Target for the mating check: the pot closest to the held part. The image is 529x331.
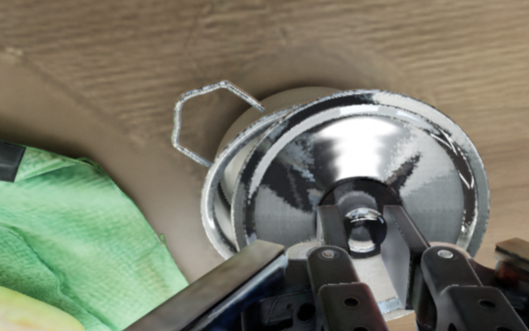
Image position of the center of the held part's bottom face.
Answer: x=358, y=217
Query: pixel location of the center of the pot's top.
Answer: x=316, y=207
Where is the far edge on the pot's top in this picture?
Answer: x=343, y=278
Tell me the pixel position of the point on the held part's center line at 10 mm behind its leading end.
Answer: x=362, y=229
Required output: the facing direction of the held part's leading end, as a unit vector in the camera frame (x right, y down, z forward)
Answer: [0.01, -0.36, 0.93]
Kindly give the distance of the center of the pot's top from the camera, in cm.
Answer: 19.5 cm
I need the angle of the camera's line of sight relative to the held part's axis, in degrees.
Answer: 27°
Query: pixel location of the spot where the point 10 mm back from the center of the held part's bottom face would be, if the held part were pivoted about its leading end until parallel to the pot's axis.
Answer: x=365, y=234
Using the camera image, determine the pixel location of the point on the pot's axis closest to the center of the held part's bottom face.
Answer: x=326, y=240
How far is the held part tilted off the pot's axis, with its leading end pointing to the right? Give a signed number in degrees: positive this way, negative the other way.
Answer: 2
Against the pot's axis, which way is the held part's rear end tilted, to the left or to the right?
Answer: left
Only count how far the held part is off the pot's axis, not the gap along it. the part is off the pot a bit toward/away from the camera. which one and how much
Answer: toward, 6.5 mm
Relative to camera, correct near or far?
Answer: Far
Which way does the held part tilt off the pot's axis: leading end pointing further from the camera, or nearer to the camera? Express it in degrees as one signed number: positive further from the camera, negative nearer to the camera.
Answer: 17
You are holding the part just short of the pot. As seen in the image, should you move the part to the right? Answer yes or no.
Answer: No
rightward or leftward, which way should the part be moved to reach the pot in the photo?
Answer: leftward
